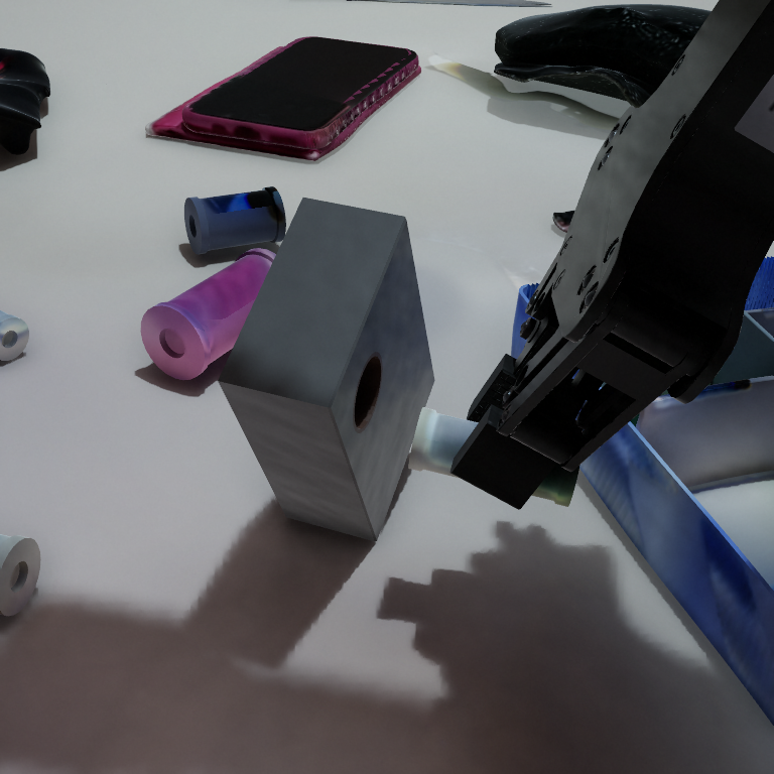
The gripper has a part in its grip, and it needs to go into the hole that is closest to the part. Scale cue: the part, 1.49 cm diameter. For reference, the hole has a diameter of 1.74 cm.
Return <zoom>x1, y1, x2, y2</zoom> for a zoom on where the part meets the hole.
<zoom>290, 300, 620, 630</zoom>
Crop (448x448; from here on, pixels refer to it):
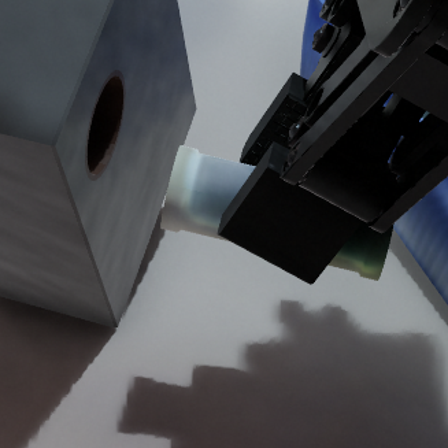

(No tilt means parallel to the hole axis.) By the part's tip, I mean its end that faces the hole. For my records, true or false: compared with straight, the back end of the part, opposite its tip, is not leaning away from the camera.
False

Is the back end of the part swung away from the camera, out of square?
Yes

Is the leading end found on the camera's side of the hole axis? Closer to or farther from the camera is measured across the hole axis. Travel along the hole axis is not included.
no

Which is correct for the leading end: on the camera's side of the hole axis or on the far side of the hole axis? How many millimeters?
far side, 8 mm

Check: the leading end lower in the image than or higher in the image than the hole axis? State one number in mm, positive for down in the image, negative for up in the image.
+8

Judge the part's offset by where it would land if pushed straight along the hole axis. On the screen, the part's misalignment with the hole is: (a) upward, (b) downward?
(b) downward

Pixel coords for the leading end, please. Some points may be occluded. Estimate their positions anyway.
(170, 186)

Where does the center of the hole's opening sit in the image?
(105, 125)

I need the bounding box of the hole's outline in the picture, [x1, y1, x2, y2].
[87, 75, 123, 175]

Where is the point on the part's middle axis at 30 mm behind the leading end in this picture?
(339, 227)

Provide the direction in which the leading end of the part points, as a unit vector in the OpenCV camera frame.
[-0.97, -0.23, 0.10]

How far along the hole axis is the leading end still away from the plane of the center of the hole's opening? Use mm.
12 mm

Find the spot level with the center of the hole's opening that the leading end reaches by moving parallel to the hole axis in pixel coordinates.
(108, 171)
